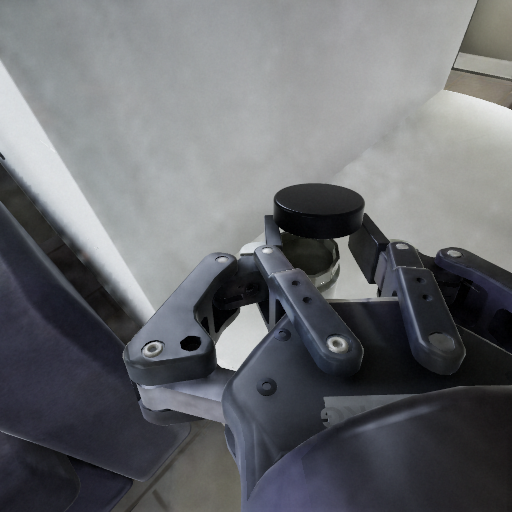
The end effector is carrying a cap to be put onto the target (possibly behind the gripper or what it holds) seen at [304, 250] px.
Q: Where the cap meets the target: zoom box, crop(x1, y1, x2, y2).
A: crop(230, 140, 400, 310)
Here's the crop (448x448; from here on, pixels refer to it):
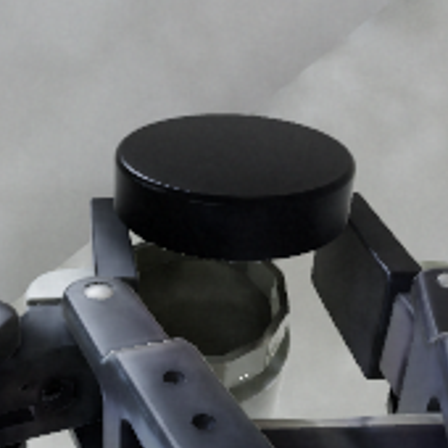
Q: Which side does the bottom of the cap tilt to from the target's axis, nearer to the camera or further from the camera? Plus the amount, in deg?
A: Nearer, 18 deg
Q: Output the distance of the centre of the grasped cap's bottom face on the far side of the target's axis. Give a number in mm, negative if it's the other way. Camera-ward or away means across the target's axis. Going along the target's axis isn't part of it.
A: 4.2
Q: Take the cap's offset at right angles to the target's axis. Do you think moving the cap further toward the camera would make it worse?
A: No
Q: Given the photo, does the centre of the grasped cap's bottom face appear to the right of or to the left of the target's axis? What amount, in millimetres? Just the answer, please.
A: Right, 4.7 mm
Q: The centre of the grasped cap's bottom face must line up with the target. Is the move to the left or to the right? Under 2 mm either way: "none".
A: Left
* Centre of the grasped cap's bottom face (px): (228, 207)
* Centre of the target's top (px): (197, 292)
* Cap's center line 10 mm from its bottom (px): (232, 160)
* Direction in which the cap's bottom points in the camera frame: [0.02, 0.85, 0.53]
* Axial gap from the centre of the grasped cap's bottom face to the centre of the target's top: 21.3 mm
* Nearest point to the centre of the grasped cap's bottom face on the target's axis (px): (202, 220)
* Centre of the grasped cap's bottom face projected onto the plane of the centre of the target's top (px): (220, 279)
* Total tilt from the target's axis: 18 deg
